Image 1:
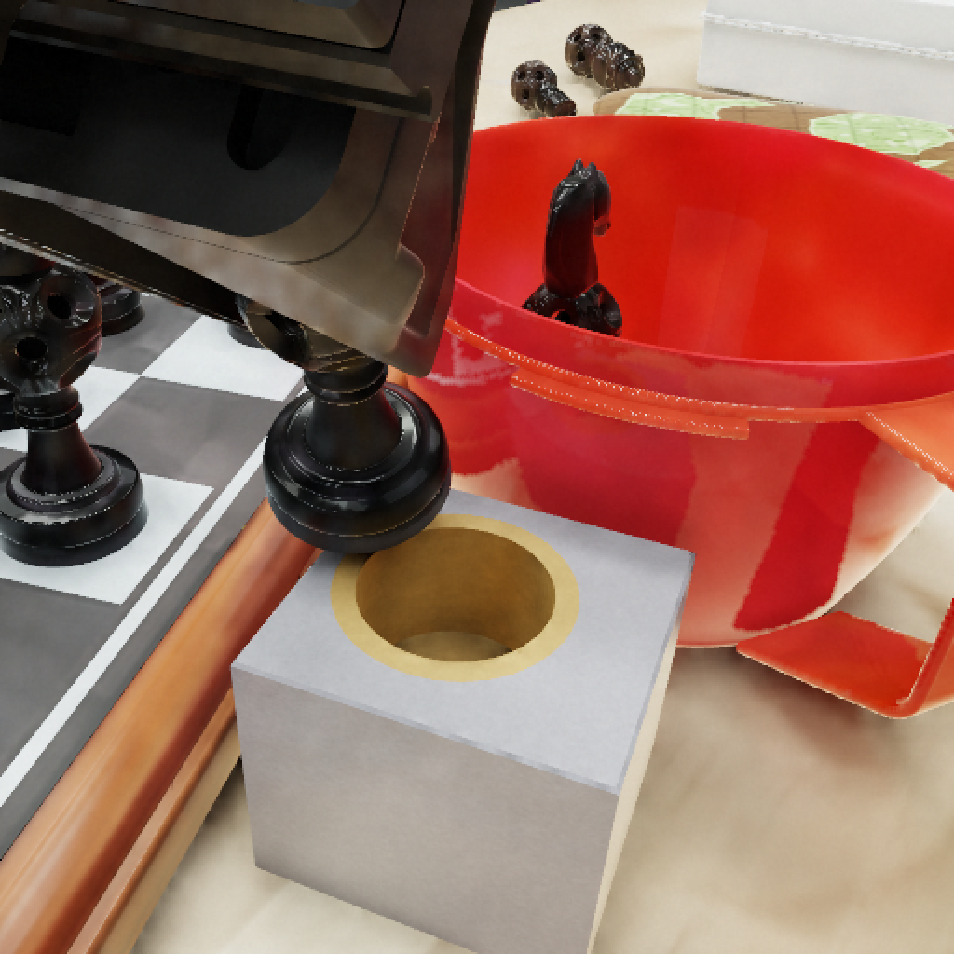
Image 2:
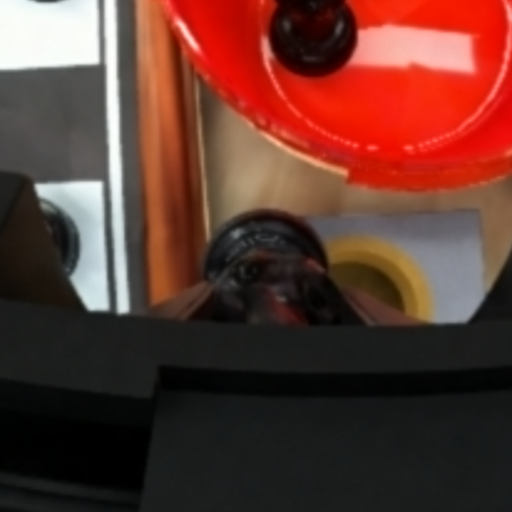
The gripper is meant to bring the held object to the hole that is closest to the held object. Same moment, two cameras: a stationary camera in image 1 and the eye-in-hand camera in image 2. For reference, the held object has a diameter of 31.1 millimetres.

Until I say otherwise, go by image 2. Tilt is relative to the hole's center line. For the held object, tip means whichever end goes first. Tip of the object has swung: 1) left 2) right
1

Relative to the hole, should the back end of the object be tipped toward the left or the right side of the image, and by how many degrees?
Toward the left side, 4.0 degrees

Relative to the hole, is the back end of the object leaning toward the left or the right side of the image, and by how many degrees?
Toward the right side, 4.0 degrees

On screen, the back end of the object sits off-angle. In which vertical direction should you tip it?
Up

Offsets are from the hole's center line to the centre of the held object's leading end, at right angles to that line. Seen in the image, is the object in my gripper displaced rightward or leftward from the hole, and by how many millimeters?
Leftward, 21.8 mm

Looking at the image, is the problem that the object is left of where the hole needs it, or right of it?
It's left of it.

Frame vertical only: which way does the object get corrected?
Toward the bottom
